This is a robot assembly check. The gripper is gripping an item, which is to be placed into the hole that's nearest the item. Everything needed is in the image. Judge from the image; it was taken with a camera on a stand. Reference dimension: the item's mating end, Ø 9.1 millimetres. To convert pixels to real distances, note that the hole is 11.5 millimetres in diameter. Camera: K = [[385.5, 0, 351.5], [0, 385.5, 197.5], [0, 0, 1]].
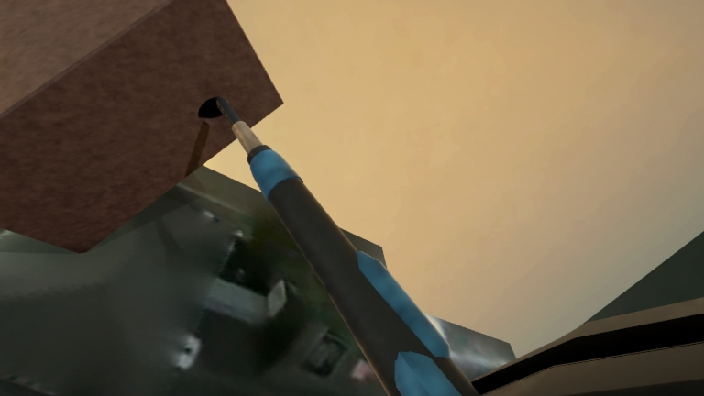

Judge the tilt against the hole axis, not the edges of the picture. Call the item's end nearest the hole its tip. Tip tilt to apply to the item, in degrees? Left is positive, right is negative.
+2.5°
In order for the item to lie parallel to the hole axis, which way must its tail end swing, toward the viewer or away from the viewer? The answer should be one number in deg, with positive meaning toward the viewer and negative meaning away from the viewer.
-1.2
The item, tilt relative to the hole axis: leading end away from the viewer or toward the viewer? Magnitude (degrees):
1.2° away
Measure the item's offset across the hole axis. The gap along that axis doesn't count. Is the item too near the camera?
Yes
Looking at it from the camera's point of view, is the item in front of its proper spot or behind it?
front
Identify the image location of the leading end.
(218,98)
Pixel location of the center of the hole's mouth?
(214,111)
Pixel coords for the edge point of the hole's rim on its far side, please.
(222,121)
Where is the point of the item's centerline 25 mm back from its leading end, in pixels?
(251,144)
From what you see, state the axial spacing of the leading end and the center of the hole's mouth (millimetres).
2
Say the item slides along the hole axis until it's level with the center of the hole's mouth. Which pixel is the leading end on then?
(215,95)
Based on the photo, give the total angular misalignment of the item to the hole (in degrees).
2.8
